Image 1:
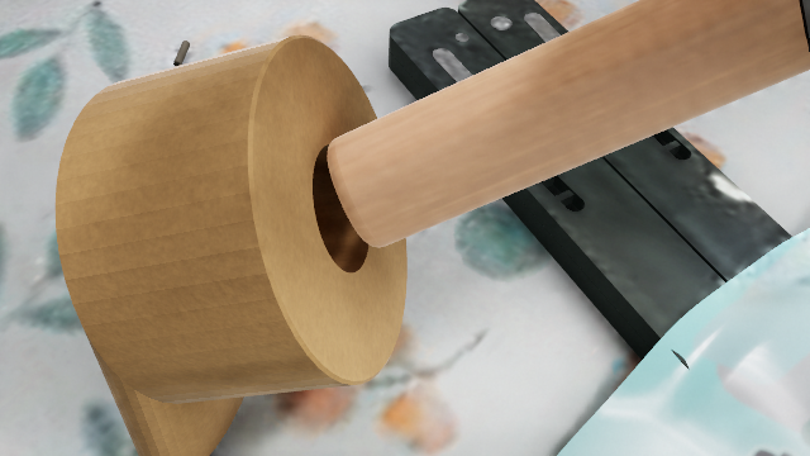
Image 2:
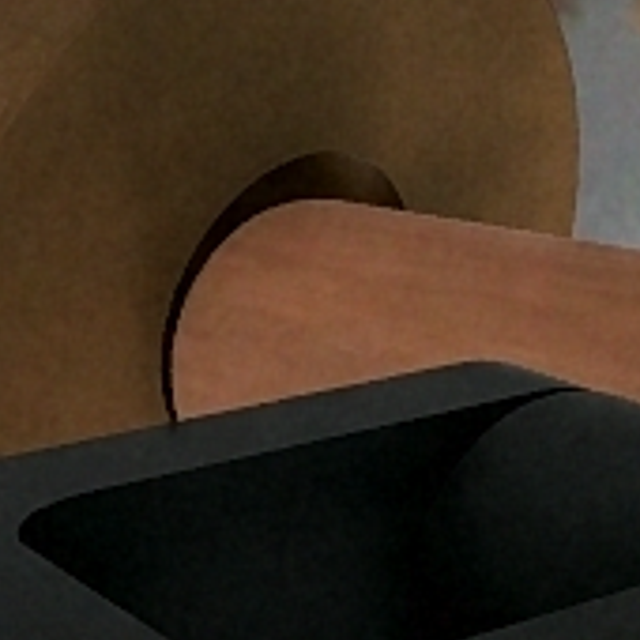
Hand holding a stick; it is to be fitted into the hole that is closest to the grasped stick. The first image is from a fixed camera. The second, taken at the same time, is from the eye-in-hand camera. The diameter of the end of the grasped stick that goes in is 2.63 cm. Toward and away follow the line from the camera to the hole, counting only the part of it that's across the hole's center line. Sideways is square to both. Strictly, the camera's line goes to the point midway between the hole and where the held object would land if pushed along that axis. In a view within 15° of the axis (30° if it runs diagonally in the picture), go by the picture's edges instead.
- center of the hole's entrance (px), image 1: (342, 208)
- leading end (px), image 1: (349, 197)
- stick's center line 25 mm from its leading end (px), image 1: (453, 151)
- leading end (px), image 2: (290, 347)
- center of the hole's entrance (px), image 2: (293, 310)
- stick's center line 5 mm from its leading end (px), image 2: (324, 356)
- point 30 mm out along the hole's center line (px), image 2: (550, 446)
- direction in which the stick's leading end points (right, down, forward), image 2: [-0.66, -0.02, 0.75]
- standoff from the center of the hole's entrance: 0.0031 m
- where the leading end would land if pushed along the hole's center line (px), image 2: (265, 334)
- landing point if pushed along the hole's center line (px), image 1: (336, 199)
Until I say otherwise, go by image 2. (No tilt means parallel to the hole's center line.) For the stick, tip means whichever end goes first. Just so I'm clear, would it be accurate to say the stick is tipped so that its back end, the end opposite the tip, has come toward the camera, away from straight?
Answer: Yes
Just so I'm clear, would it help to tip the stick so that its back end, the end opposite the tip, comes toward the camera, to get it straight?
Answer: No
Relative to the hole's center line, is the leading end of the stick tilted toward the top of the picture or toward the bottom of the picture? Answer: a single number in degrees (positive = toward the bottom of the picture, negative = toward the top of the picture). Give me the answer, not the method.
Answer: 8
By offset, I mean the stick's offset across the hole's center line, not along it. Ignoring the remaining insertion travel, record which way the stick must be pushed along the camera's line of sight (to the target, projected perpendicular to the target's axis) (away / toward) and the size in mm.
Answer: Away, 1.6 mm
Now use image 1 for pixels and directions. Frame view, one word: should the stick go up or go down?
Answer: down
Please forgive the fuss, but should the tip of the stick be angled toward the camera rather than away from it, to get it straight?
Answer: No
